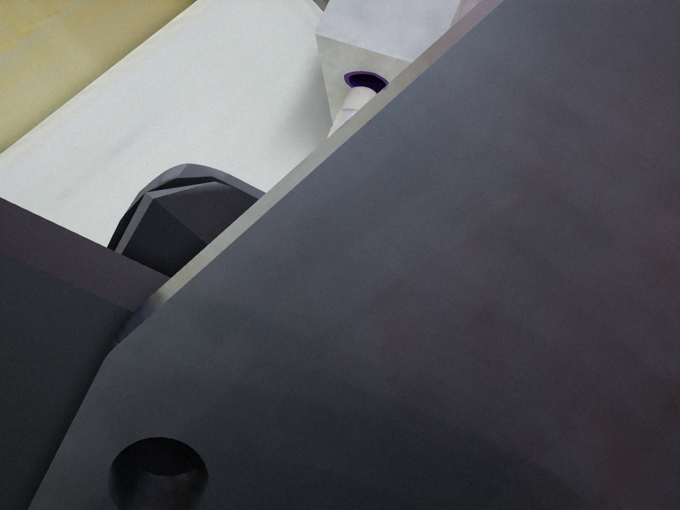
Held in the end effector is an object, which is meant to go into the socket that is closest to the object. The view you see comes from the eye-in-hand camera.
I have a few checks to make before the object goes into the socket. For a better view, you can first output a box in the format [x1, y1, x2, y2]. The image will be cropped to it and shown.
[320, 40, 420, 140]
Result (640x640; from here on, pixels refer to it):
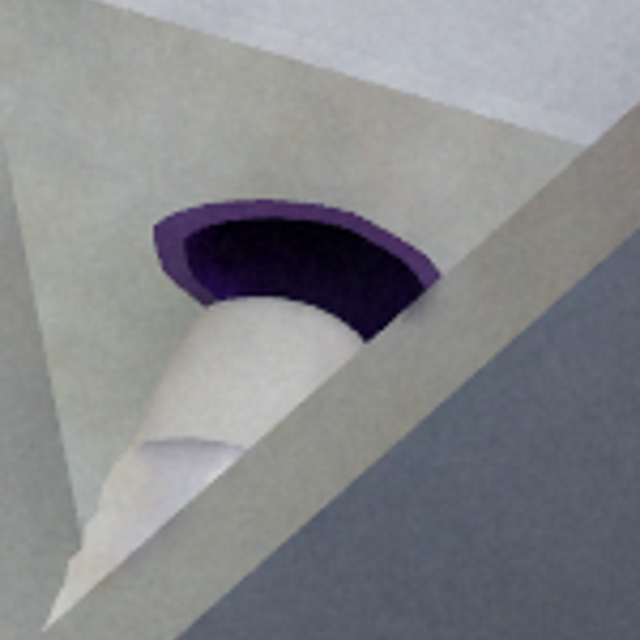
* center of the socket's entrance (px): [320, 294]
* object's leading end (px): [297, 346]
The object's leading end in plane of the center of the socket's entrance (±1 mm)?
yes
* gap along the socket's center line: 1 mm
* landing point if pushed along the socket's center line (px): [304, 330]
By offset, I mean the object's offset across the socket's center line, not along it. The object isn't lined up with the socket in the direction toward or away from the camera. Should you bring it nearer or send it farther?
Nearer
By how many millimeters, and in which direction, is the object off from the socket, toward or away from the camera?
3 mm away from the camera
